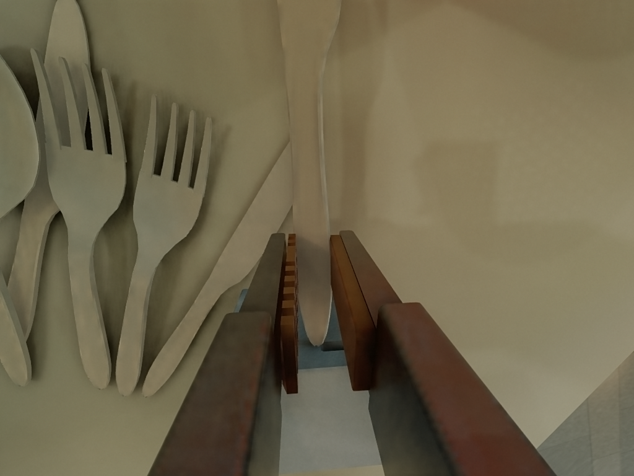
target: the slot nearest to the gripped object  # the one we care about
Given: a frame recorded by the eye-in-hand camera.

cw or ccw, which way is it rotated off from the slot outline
cw

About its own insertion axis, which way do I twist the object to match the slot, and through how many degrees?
Counterclockwise, through 19 degrees.

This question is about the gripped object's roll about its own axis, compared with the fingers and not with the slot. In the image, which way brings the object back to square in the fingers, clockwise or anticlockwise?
anticlockwise

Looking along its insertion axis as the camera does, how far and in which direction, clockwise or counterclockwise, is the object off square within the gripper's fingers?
It's 19° clockwise off square in the fingers.

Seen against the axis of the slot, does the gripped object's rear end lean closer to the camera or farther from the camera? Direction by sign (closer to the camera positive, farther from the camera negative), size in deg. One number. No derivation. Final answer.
0

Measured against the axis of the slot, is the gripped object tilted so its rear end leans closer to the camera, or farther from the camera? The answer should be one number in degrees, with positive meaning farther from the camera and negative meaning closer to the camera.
0

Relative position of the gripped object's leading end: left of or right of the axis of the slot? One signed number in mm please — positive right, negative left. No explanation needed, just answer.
-7.3

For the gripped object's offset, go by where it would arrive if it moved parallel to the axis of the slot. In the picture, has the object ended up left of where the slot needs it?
Yes
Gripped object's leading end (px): (317, 343)
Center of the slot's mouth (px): (339, 345)
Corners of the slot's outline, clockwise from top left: (320, 342), (356, 339), (359, 348), (321, 351)
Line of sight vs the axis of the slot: 47°
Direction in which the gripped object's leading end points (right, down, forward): [0.04, 0.94, 0.34]
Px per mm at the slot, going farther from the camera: 2.2

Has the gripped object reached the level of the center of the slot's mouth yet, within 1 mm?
Yes
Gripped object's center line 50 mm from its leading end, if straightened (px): (311, 194)
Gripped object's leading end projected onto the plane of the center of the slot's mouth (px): (317, 344)
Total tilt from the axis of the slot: 1°
